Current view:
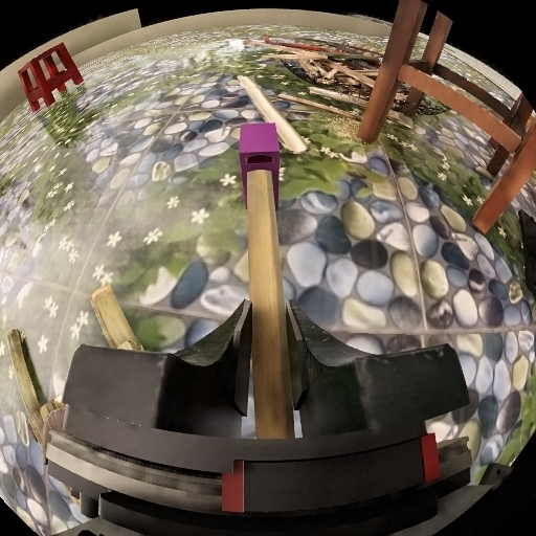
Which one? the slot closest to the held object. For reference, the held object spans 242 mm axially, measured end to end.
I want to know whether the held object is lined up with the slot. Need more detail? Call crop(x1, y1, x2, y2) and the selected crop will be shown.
crop(200, 120, 320, 240)
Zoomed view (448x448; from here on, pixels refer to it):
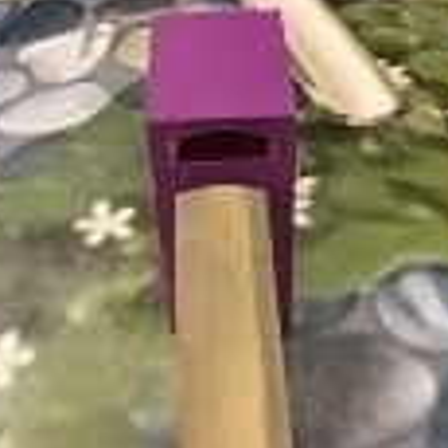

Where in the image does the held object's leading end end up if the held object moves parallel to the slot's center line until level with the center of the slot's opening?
[218, 157]

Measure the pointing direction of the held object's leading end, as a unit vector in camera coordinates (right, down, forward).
[-0.06, -0.89, 0.46]

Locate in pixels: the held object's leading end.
[220, 196]

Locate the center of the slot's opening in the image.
[222, 145]

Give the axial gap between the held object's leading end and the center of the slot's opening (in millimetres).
15.7

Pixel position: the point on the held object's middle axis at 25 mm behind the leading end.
[224, 267]

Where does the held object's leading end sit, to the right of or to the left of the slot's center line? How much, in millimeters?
1.0 mm left

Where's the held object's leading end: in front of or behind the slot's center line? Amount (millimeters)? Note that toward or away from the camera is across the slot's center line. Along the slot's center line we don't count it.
3.8 mm behind

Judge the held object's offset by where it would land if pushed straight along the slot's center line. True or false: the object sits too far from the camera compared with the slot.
True

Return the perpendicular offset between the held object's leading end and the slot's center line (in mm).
3.9

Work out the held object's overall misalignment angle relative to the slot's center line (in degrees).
0
